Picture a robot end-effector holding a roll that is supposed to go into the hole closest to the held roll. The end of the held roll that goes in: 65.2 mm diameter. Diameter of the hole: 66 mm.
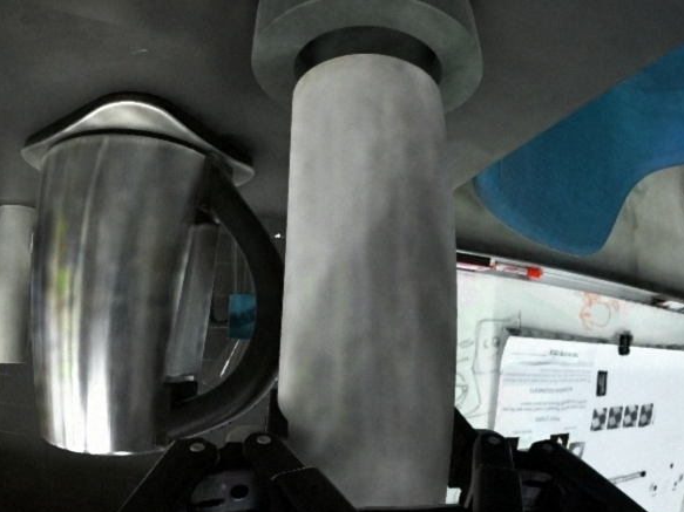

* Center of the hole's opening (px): (367,74)
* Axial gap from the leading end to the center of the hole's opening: 13.3 mm
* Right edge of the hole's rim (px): (441,78)
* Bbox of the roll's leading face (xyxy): [293, 52, 440, 139]
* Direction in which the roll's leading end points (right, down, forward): [0.05, -1.00, 0.08]

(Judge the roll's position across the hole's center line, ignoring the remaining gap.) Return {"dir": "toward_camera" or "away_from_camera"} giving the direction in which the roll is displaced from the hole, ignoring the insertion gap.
{"dir": "away_from_camera"}

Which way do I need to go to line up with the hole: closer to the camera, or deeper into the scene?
Closer to the camera.
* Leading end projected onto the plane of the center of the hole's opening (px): (366,78)
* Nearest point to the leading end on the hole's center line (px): (368,97)

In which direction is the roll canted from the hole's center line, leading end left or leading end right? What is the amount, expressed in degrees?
Left, 2 deg

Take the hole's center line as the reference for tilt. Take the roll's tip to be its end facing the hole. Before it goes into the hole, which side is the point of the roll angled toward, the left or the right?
It's angled toward the left.
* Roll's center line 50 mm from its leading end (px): (370,202)
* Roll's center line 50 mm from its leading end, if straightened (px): (366,205)

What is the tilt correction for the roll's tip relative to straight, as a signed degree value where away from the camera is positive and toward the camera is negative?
-4°
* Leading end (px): (366,101)
